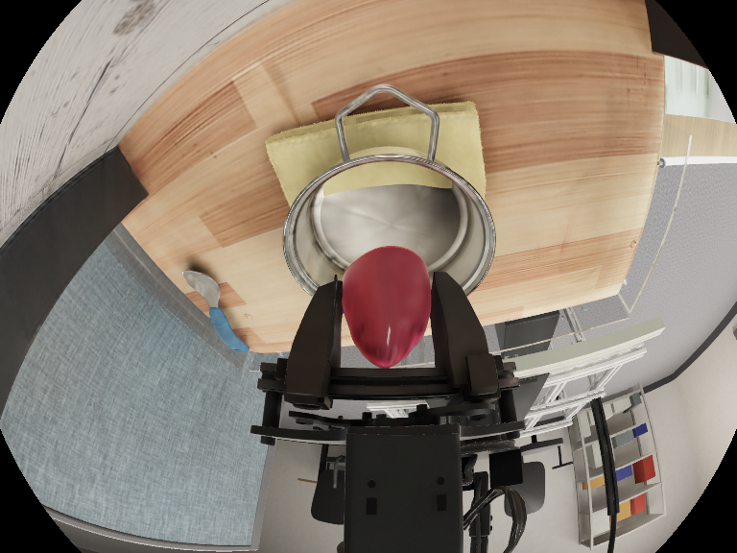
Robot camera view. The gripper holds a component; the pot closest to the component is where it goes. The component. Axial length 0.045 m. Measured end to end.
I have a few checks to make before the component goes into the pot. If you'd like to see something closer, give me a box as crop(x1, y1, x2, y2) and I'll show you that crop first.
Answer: crop(220, 0, 640, 420)
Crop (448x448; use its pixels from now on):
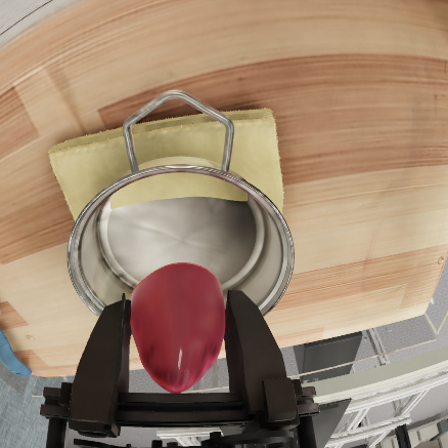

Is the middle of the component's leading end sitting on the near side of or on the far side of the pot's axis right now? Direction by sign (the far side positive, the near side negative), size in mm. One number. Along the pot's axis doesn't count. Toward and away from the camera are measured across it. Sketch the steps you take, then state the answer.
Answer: Leading end at [178, 296], pot at [179, 277]
Gap along the axis ≈ 3.9 mm
Pushed straight in, it lands at [178, 289]
Its miss has a component of 12.5 px to the far side
Scale that way ≈ 1.66 px/mm
Offset = 12.5 / 1.66 = 7.5 mm
Final answer: 7.5

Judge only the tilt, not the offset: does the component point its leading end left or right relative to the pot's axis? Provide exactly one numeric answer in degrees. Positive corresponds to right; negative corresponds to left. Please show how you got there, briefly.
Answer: Leading end at [178, 296]
30 mm back along its center line: [180, 358]
If it were straight, that would be at [175, 353]
The difference has a component of 4.7 px right
At about 2.64 px/mm, that's 4.7 / 2.64 = 1.8 mm
Its back end leans asin(1.8 / 30) = 3° that way, so its leading end points left
Final answer: -3

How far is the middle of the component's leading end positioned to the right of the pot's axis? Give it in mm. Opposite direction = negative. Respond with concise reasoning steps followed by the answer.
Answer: Leading end at [178, 296], pot at [179, 277]
Gap along the axis ≈ 3.9 mm
Pushed straight in, it lands at [178, 289]
Its miss has a component of 0.0 px left
Scale that way ≈ 2.27 px/mm
Offset = 0.0 / 2.27 = 0.0 mm
Final answer: 0.0

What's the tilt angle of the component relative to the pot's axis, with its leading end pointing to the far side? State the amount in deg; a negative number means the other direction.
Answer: -7
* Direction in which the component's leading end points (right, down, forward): [0.01, -0.80, 0.60]
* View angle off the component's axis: 53°
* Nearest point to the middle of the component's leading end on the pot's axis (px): [178, 283]
